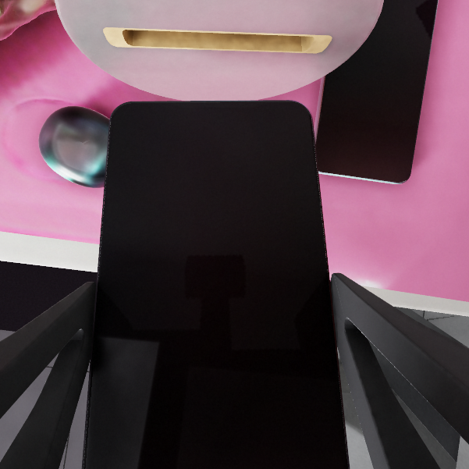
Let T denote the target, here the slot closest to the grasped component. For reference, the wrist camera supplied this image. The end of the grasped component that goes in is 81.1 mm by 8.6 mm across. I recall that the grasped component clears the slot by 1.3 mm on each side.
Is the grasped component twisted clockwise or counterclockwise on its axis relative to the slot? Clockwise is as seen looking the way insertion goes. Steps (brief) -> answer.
Across its leading end, its midline runs from [123, 104] to [299, 103]
Matched to the slot, that would run from [122, 101] to [298, 105]
So it's rolled about 3° counterclockwise
Answer: Counterclockwise

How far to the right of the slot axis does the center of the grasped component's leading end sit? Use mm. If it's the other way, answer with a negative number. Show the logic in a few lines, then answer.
Leading end at [212, 103], slot at [219, 41]
Gap along the axis ≈ 31.7 mm
Pushed straight in, it lands at [211, 34]
Its miss has a component of 7.6 px left
Scale that way ≈ 2.29 px/mm
Offset = 7.6 / 2.29 = 3.3 mm
Answer: -3.3

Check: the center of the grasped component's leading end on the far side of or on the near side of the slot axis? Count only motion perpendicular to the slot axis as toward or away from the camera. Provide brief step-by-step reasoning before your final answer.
Leading end at [212, 103], slot at [219, 41]
Gap along the axis ≈ 31.7 mm
Pushed straight in, it lands at [211, 34]
Its miss has a component of 7.2 px to the near side
Scale that way ≈ 1.45 px/mm
Offset = 7.2 / 1.45 = 5.0 mm
Answer: Near side

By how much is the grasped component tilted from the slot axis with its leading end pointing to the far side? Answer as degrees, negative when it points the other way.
5

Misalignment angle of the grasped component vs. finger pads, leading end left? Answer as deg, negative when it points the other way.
1

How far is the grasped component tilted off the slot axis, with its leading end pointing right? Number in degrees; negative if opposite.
0

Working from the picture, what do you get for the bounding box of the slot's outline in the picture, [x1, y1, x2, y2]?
[120, 29, 316, 51]

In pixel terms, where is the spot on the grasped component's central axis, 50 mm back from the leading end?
[213, 224]

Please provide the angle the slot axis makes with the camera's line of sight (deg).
55 degrees

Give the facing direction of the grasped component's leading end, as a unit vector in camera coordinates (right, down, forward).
[-0.02, -0.97, 0.26]

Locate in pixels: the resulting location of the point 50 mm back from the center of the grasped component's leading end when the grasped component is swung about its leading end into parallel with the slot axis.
[212, 225]
